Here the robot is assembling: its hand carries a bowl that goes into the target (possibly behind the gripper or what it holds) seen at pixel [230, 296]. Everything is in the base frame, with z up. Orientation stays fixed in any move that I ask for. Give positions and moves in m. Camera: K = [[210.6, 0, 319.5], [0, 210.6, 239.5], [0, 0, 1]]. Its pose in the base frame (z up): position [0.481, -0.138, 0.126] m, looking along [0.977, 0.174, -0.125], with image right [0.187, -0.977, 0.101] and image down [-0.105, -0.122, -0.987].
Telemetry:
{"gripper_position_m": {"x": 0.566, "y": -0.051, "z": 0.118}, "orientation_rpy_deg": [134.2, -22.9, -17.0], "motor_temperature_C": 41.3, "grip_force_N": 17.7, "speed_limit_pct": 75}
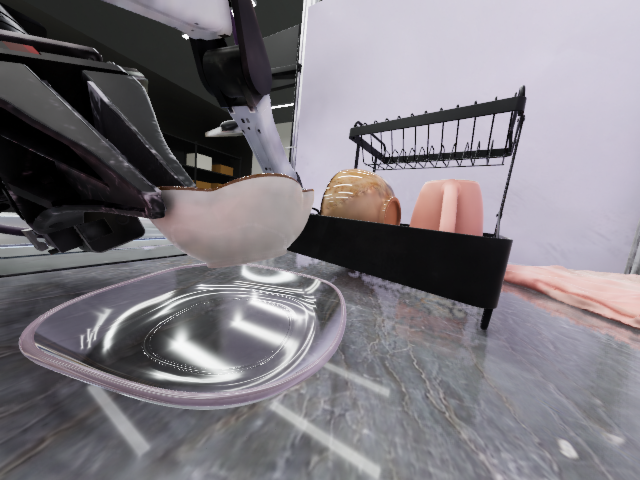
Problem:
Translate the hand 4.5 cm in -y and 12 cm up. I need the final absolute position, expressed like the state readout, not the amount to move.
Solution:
{"x": 0.566, "y": -0.096, "z": 0.238}
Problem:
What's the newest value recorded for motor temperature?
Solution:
41.3 C
